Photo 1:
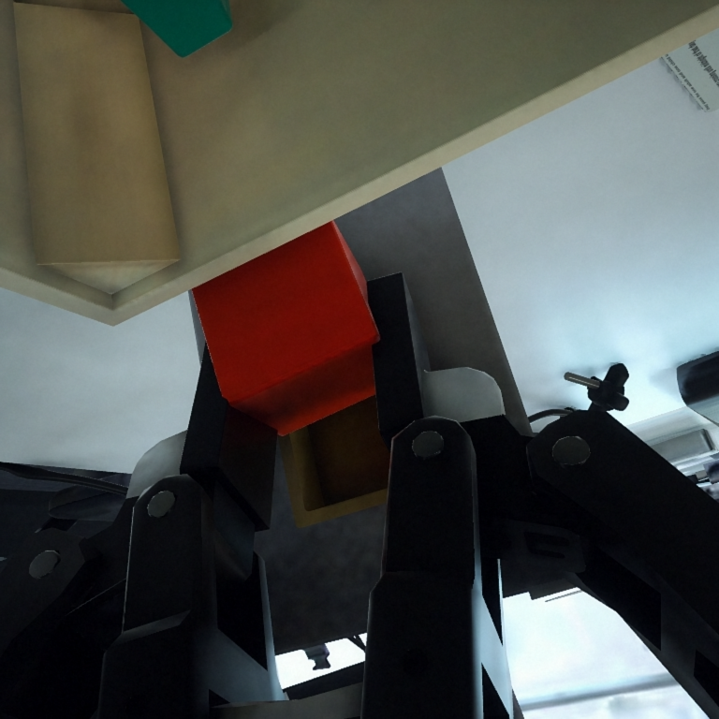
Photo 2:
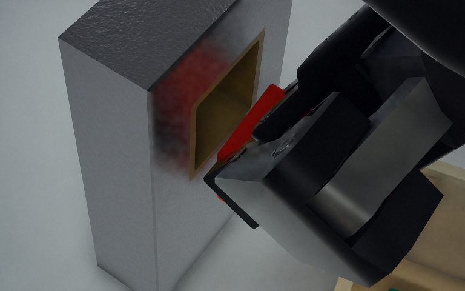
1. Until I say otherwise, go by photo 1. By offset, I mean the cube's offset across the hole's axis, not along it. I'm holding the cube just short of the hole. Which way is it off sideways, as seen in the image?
Left.
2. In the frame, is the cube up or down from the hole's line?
It's up from the line in the frame.
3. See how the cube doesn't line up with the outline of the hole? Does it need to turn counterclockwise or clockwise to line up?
clockwise
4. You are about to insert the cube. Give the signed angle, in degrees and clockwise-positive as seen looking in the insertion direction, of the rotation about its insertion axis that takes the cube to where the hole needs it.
+6.7°
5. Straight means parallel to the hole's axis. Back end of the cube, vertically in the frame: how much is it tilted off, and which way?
1.7°, up
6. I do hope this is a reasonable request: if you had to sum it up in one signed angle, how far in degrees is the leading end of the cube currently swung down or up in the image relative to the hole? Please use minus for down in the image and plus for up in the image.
-1.7°
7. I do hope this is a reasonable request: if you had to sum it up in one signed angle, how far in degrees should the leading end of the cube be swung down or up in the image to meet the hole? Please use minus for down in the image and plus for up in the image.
+1.7°
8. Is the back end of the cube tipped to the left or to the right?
left
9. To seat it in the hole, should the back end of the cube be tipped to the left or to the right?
right
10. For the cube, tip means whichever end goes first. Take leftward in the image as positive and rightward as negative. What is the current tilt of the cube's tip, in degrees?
-1.7°
